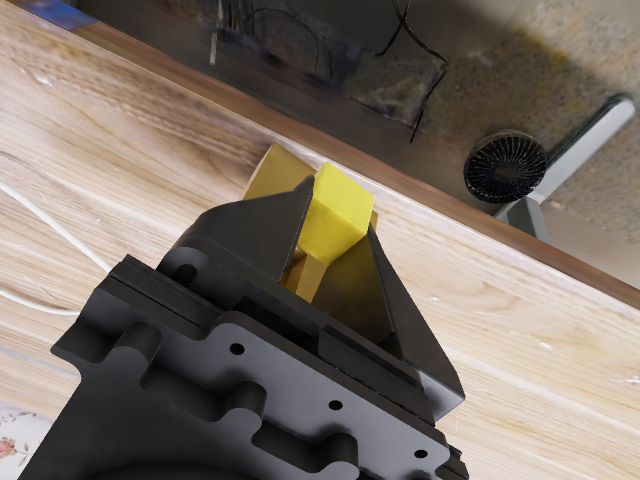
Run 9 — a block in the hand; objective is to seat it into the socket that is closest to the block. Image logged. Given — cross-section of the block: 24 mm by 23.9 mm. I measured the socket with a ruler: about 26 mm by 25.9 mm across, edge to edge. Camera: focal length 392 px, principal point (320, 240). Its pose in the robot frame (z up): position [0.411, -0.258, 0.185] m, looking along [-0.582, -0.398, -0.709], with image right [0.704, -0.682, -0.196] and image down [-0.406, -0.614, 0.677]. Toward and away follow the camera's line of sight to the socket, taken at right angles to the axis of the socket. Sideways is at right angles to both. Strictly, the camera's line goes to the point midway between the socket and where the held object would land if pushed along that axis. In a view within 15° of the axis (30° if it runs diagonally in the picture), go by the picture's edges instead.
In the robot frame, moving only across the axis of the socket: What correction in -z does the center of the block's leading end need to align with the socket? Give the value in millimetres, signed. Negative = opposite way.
-2.8
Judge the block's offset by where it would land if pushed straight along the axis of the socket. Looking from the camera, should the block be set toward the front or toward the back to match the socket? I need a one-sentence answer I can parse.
It should be set toward the front.
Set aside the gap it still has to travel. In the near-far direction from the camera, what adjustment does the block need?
Move it nearer the camera.
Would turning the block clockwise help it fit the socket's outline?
No.
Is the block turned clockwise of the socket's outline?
Yes.
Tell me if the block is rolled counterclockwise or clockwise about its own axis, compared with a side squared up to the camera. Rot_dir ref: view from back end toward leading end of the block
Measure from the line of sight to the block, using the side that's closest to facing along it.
Counterclockwise
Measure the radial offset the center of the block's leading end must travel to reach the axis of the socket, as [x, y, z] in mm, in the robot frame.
[-0.5, 2.5, 2.8]
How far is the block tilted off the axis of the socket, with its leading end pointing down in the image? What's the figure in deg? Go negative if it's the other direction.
0
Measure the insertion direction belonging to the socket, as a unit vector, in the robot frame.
[-0.98, -0.20, 0.00]
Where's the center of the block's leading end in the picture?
(310, 231)
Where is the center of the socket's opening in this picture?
(276, 260)
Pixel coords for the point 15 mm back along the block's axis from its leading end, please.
(332, 209)
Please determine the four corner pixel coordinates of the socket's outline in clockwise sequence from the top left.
(260, 224), (307, 254), (294, 297), (240, 266)
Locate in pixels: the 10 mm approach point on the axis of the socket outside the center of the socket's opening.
(288, 248)
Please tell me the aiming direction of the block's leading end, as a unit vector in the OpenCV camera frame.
[-0.56, 0.53, 0.64]
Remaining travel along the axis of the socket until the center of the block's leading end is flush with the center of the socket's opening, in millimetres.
22.3 mm
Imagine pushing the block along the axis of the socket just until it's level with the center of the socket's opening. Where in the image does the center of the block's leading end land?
(283, 258)
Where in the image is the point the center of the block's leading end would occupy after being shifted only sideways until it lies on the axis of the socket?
(303, 232)
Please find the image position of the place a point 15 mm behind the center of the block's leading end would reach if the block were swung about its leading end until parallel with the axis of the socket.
(332, 210)
